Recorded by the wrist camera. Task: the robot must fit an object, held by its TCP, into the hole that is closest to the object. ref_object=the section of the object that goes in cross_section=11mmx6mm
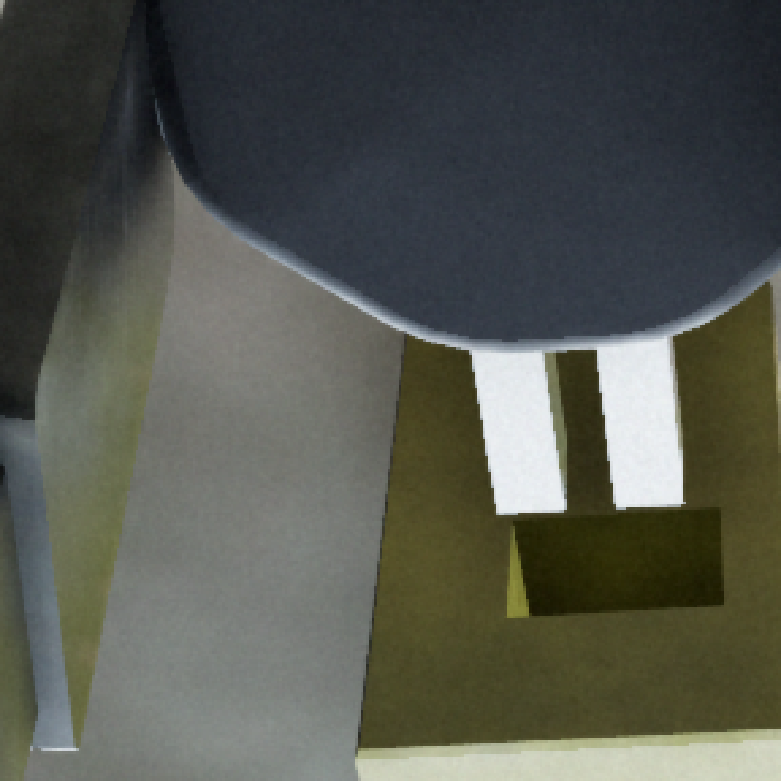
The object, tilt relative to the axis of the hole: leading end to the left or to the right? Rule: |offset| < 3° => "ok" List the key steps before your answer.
Leading end at (590, 473)
30 mm back along its center line: (537, 59)
If it were straight, that would be at (526, 58)
The difference has a component of 10.8 px to the right
At about 19.01 px/mm, that's 10.8 / 19.01 = 0.6 mm
Its tail end leans asin(0.6 / 30) = 1° that way, so its leading end points to the left
Answer: ok
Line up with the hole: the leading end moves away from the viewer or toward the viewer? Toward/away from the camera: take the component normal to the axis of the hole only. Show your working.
Leading end at (590, 473), hole at (615, 561)
Gap along the axis ≈ 12.3 mm
Pushed straight in, it lands at (612, 617)
Its miss has a component of 54.4 px toward the viewer
Scale that way ≈ 11.43 px/mm
Offset = 54.4 / 11.43 = 4.8 mm
Answer: Away
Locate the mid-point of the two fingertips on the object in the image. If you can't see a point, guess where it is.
(523, 89)
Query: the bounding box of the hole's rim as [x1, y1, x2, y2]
[506, 507, 724, 617]
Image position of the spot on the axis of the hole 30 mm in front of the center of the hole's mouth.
(558, 189)
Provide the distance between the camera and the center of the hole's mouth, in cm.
16.1 cm
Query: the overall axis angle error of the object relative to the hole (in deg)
1
